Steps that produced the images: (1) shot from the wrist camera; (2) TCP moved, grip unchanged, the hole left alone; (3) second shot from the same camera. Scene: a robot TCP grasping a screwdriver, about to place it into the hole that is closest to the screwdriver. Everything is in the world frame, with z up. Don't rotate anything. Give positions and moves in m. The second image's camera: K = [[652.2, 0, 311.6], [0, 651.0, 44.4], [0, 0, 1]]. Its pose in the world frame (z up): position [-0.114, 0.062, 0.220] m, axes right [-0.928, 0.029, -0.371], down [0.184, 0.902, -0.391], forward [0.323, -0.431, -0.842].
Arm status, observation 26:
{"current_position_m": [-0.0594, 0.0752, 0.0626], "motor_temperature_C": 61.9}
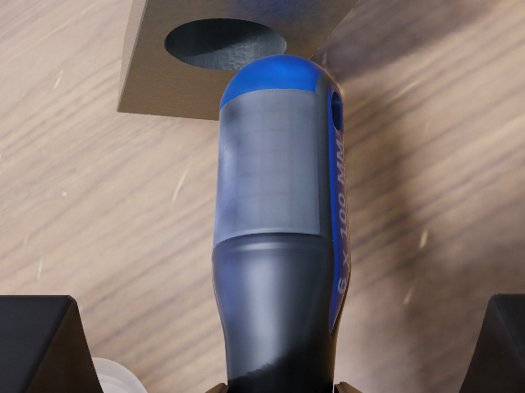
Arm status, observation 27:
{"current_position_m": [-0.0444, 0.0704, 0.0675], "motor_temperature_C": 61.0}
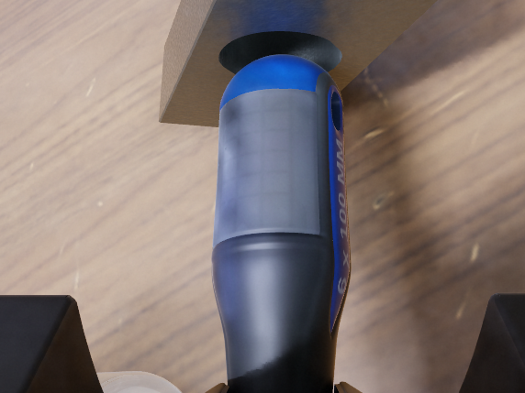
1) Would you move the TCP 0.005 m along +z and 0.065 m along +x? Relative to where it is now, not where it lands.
[0.0650, 0.0000, 0.0050]

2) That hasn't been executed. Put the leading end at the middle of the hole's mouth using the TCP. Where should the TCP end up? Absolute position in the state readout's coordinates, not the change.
[-0.0453, 0.0698, 0.0702]

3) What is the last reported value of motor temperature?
61.0 C
